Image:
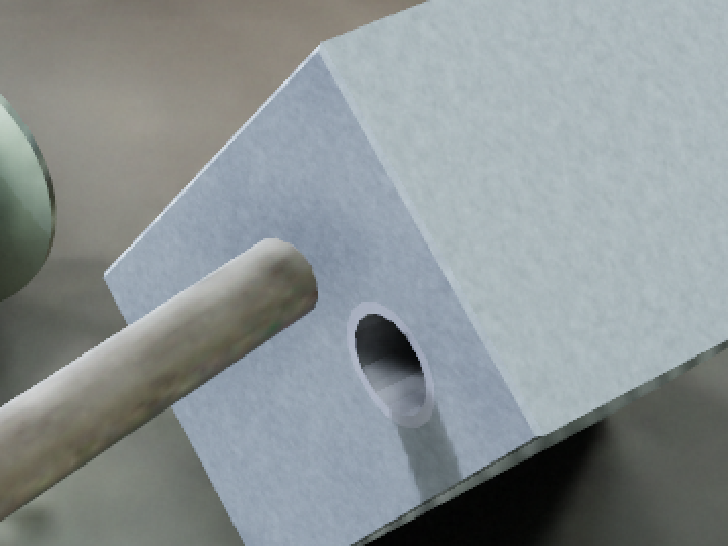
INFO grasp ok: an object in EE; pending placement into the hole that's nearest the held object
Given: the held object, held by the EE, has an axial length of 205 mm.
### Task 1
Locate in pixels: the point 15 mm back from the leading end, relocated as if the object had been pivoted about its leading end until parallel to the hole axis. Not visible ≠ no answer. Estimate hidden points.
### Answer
(145, 337)

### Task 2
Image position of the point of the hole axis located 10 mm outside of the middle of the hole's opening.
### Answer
(299, 408)

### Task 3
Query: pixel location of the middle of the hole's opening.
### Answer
(390, 364)

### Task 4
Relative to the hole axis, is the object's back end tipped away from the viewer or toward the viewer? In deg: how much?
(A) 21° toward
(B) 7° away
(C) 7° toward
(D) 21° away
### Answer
C

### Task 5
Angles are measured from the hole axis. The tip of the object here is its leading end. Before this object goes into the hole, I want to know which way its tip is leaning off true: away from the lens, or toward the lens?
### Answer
Away from the lens

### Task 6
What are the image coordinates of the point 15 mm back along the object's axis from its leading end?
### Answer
(168, 357)

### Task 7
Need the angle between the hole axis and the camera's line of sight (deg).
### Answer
58°

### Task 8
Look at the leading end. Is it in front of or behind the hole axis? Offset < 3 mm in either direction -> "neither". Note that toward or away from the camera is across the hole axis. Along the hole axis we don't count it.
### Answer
in front

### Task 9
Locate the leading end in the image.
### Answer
(291, 272)

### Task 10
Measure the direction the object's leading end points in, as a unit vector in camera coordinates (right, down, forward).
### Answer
[0.69, -0.43, 0.58]

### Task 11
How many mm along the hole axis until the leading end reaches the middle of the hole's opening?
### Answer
7.4 mm
